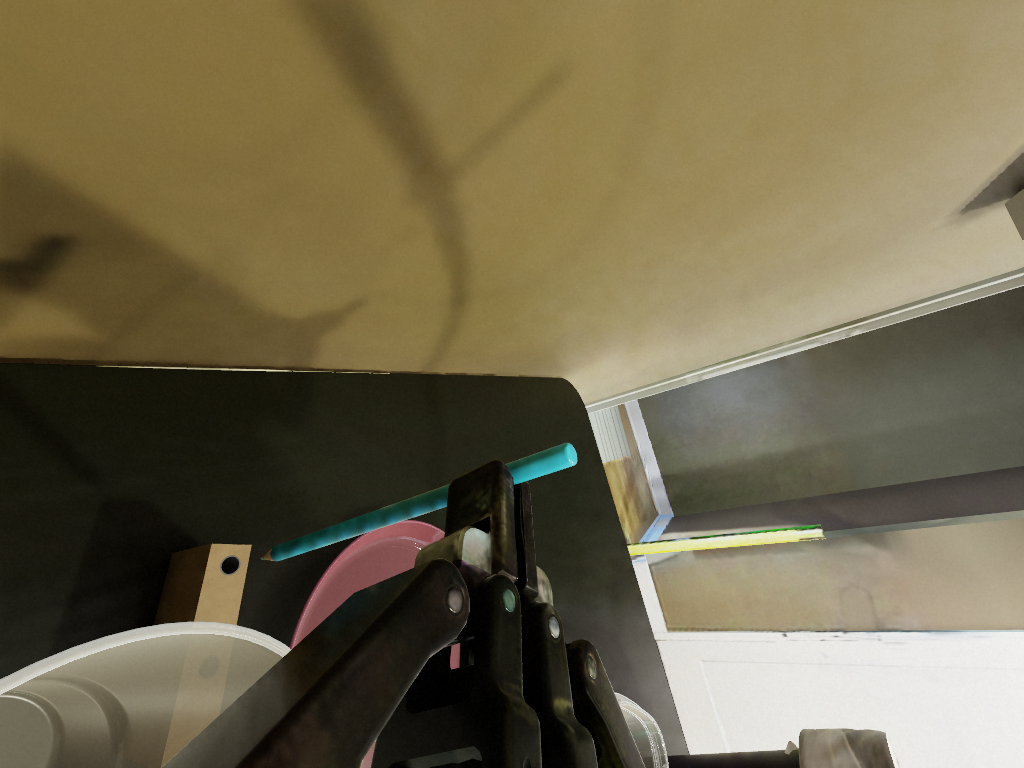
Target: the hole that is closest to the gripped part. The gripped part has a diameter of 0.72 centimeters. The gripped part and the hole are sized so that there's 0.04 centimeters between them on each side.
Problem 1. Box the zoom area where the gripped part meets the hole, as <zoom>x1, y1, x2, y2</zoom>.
<zoom>190, 510, 300, 620</zoom>
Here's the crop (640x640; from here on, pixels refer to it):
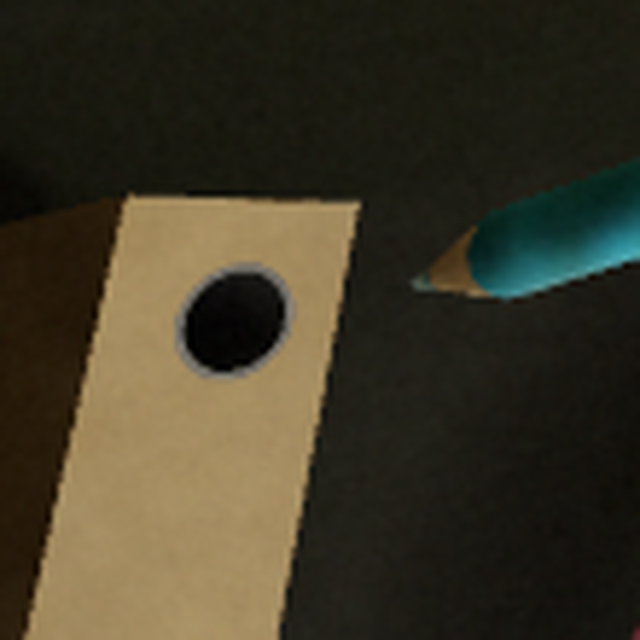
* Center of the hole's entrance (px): (235, 321)
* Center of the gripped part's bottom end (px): (416, 283)
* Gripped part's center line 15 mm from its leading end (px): (514, 250)
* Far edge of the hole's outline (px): (285, 312)
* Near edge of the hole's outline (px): (183, 331)
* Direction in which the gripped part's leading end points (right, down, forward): [-0.81, 0.37, 0.46]
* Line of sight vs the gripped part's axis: 28°
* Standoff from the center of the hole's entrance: 0.0199 m
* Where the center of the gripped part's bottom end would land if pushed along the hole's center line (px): (301, 304)
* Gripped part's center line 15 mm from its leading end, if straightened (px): (510, 265)
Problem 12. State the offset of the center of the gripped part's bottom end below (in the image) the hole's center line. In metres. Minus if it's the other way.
-0.0004
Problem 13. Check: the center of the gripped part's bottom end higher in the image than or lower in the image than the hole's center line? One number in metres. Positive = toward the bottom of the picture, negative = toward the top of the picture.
-0.0004
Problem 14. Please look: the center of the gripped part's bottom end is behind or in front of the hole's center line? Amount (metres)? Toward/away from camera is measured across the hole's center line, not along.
Behind, 0.0053 m
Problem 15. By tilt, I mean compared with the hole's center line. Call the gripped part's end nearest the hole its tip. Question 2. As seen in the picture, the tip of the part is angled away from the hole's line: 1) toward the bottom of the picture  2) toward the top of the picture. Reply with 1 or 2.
1
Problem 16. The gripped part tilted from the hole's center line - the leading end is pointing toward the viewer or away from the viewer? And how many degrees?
Toward, 1°
